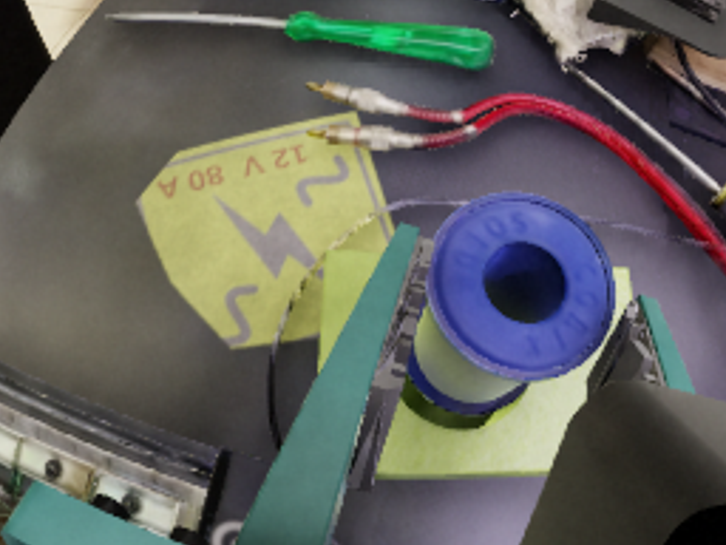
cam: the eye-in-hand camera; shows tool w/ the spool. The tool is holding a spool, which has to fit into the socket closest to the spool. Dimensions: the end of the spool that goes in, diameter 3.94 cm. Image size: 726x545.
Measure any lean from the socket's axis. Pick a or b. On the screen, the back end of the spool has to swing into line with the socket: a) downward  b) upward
b
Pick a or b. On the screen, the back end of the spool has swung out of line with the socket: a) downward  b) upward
a
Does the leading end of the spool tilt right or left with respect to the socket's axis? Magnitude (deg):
1 degree right
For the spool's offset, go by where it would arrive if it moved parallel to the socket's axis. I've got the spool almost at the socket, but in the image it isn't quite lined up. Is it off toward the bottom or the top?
top
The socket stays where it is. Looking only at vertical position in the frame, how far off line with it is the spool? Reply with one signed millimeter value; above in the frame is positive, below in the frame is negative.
+2 mm
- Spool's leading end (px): [470, 346]
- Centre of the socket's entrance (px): [461, 355]
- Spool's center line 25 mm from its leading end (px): [491, 322]
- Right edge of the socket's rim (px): [532, 358]
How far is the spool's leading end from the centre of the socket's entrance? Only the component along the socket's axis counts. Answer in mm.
Unclear from this far: roughly 0 to 15 mm. A closer look would help.
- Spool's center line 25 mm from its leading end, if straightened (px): [493, 319]
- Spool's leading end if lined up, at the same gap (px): [462, 354]
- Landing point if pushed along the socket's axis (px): [469, 347]
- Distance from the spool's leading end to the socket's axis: 3 mm
